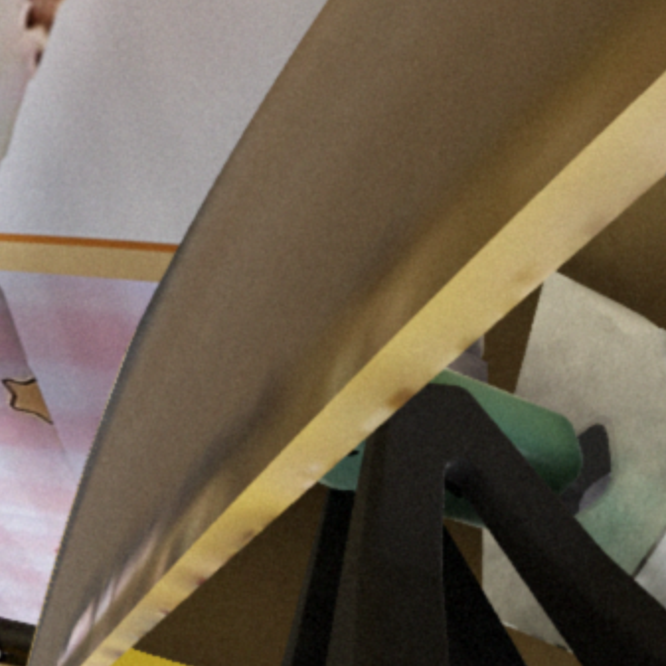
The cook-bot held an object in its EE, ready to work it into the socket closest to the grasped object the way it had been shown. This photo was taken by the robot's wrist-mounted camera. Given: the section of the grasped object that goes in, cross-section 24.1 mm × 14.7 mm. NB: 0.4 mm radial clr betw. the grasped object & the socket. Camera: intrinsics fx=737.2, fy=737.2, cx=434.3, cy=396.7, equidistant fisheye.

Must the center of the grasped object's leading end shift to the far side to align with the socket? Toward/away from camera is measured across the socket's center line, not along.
no
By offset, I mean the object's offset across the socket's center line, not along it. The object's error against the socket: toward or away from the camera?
Away
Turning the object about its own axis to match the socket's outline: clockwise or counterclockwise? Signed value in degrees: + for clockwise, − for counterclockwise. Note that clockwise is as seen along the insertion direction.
12
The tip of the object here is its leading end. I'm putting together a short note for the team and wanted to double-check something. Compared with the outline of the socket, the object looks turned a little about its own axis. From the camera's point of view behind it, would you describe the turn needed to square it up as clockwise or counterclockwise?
Clockwise
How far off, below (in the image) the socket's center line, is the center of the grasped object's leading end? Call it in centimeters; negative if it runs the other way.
0.1
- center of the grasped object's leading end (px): [551, 482]
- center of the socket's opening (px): [565, 482]
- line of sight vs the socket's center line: 56°
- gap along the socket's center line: 0.2 cm
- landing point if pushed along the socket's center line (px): [559, 484]
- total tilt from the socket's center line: 0°
